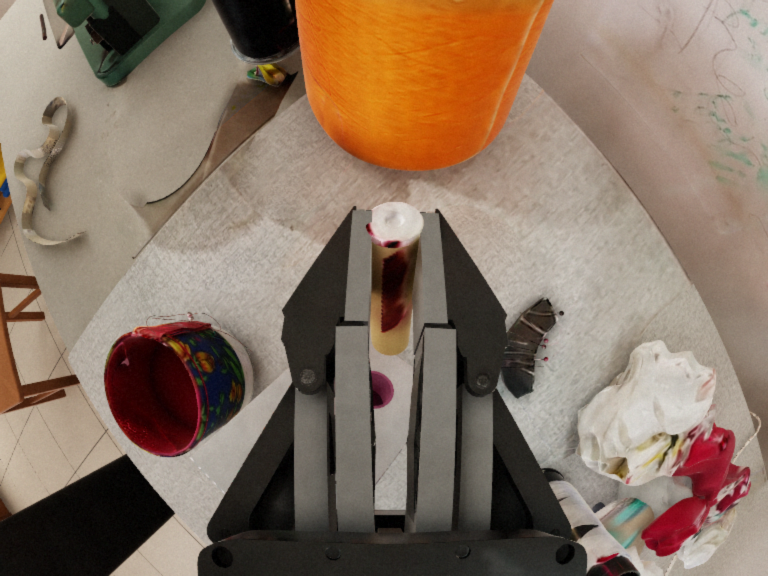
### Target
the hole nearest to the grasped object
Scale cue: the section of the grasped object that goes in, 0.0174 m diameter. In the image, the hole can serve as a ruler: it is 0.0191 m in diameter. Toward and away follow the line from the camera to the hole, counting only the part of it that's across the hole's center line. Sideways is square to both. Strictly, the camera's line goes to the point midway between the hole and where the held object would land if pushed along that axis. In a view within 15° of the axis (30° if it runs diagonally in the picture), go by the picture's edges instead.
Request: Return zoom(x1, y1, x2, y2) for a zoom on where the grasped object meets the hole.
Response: zoom(310, 200, 530, 420)
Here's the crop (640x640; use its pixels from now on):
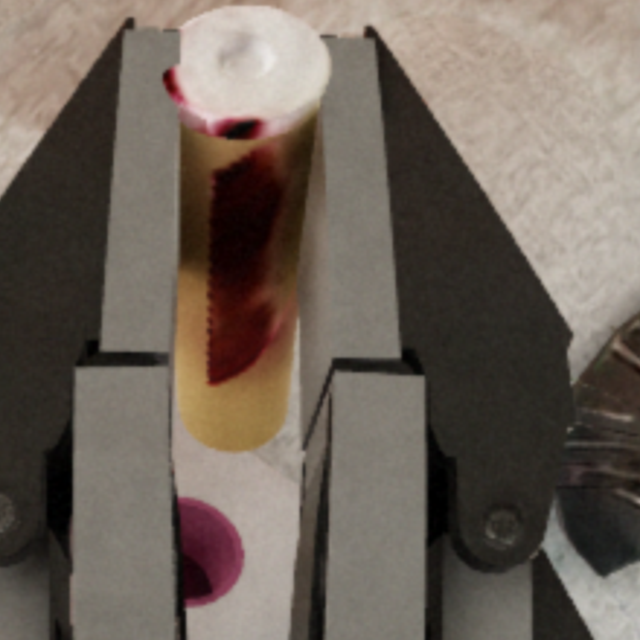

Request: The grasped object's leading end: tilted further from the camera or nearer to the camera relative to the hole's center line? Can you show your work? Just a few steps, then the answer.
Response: Leading end at (233, 404)
50 mm back along its center line: (240, 193)
If it were straight, that would be at (335, 172)
The difference has a component of 47.0 px nearer to the camera
At about 5.38 px/mm, that's 47.0 / 5.38 = 8.7 mm
Its tail end leans asin(8.7 / 50) = 10° that way, so its leading end points further from the camera
Answer: further

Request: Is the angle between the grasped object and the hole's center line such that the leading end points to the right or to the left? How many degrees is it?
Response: right, 10°

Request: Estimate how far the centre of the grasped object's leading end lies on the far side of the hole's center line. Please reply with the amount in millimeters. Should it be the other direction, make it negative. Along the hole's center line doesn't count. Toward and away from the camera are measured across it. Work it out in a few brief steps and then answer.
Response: Leading end at (233, 404), hole at (184, 550)
Gap along the axis ≈ 35.3 mm
Pushed straight in, it lands at (185, 512)
Its miss has a component of 35.4 px further from the camera
Scale that way ≈ 4.73 px/mm
Offset = 35.4 / 4.73 = 7.5 mm
Answer: 7.5

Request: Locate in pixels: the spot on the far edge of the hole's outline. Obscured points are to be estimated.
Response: (203, 509)

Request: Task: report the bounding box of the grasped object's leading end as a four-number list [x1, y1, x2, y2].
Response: [178, 358, 288, 454]

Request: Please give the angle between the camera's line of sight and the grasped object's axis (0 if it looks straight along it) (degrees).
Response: 29°

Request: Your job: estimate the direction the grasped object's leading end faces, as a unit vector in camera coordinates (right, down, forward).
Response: [0.00, 0.61, 0.79]
